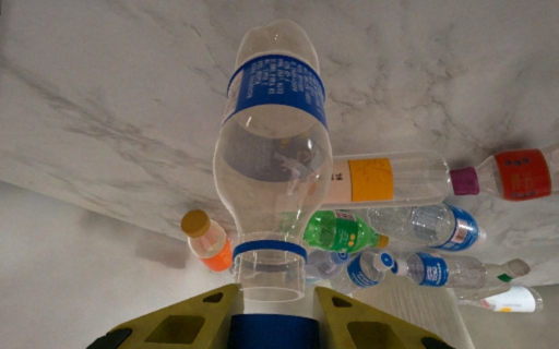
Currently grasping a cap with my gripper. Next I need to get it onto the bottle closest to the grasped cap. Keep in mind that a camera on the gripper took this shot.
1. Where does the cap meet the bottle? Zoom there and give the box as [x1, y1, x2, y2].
[180, 189, 340, 349]
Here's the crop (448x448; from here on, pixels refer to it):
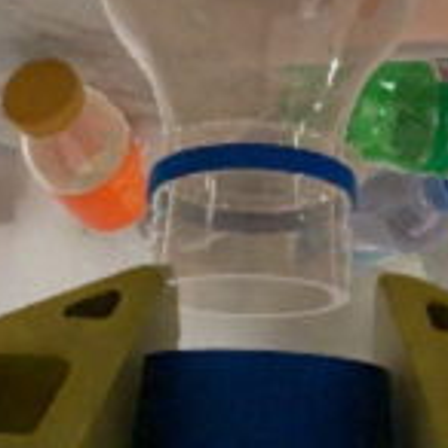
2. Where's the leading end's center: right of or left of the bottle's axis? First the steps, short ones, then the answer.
Leading end at [261, 368], bottle at [248, 299]
Gap along the axis ≈ 7.8 mm
Pushed straight on, it lands at [264, 291]
Its miss has a component of 16.1 px right
Scale that way ≈ 8.36 px/mm
Offset = 16.1 / 8.36 = 1.9 mm
So: right
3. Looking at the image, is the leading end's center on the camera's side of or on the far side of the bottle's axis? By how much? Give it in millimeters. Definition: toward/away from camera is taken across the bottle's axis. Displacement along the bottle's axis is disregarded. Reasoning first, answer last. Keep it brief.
Leading end at [261, 368], bottle at [248, 299]
Gap along the axis ≈ 7.8 mm
Pushed straight on, it lands at [264, 291]
Its miss has a component of 8.4 px towards the camera
Scale that way ≈ 1.7 px/mm
Offset = 8.4 / 1.7 = 4.9 mm
So: camera's side, 4.9 mm
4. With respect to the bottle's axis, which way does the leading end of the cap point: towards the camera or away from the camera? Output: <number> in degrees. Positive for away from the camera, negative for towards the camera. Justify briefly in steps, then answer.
If it were straight, the cap would be seen about 84° from end-on
It's seen about 84° from end-on
Its rear end leans 84 - 84 = 0°
So: 0
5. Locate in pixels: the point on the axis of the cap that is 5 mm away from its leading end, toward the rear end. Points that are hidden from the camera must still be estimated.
[259, 423]
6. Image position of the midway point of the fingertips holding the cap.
[265, 306]
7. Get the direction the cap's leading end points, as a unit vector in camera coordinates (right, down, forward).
[0.04, -0.79, 0.61]
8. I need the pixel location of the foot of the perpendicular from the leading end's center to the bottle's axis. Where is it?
[244, 373]
